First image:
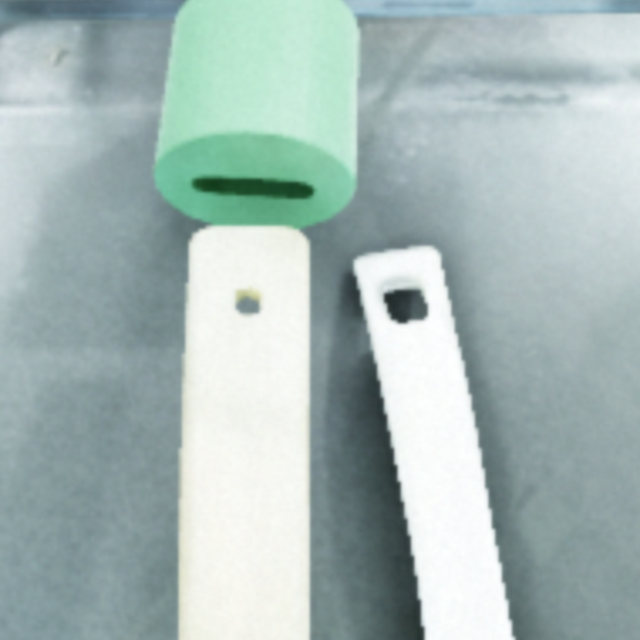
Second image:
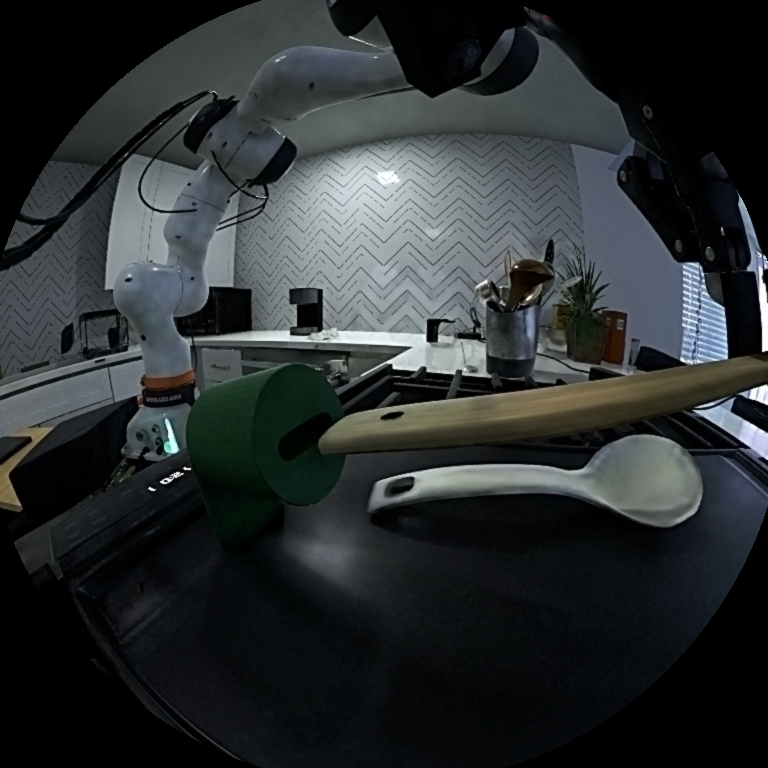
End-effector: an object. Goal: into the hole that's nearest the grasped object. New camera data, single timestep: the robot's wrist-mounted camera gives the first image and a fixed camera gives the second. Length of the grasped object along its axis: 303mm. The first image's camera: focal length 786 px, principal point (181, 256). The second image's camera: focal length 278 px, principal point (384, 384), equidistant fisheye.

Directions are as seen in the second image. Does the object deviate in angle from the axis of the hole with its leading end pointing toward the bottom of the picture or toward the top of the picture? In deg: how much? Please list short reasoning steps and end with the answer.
Leading end at (337, 432)
50 mm back along its center line: (515, 411)
If it were straight, that would be at (516, 414)
The difference has a component of 2.8 px toward the top of the picture
At about 4.14 px/mm, that's 2.8 / 4.14 = 0.7 mm
Its back end leans asin(0.7 / 50) = 1° that way, so its leading end points toward the bottom of the picture
So: down, 1°
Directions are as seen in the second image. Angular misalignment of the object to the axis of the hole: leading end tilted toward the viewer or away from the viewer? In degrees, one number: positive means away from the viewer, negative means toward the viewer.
-4
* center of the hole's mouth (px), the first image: (252, 187)
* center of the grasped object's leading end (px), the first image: (248, 231)
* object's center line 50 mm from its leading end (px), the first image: (248, 458)
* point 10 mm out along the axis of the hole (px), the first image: (249, 226)
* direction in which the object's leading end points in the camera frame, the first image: [0.04, -0.92, 0.40]
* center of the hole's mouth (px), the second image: (308, 434)
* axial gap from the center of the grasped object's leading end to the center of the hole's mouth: 11.4 mm
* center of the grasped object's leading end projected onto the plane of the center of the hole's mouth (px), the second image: (308, 433)
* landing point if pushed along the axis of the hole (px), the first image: (252, 187)
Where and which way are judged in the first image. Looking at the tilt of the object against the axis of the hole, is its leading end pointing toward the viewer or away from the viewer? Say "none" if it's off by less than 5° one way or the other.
none
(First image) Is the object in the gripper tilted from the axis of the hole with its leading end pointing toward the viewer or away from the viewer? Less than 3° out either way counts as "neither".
neither
